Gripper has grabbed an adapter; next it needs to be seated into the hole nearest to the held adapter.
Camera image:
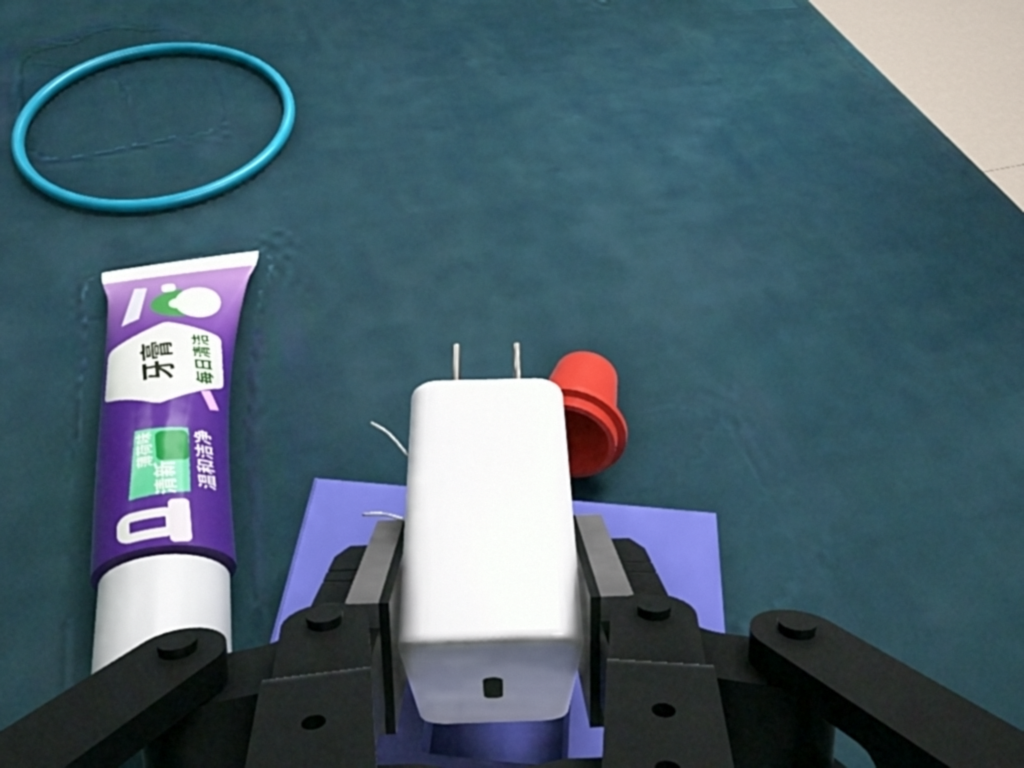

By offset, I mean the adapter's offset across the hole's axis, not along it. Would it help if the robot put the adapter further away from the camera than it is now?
No

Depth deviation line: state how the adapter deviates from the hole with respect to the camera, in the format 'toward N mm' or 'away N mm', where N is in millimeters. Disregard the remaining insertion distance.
away 3.8 mm

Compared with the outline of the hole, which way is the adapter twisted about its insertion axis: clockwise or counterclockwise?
It's twisted counterclockwise.

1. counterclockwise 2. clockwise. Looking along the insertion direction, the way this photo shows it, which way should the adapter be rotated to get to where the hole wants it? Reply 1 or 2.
2

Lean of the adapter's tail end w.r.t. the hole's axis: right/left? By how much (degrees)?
1° left

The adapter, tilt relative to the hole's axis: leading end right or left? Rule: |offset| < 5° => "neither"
neither

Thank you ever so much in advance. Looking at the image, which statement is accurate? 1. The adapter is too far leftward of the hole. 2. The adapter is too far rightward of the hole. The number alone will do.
1

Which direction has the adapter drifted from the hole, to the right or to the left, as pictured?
It has drifted to the left.

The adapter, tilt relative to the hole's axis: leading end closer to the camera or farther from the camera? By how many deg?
0°

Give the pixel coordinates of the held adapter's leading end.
(492, 603)

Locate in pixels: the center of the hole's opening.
(504, 637)

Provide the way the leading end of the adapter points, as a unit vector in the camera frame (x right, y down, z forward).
[-0.01, 0.60, 0.80]

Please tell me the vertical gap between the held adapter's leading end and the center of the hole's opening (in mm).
11.0

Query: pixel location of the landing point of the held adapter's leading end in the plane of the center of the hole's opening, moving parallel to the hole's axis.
(492, 620)
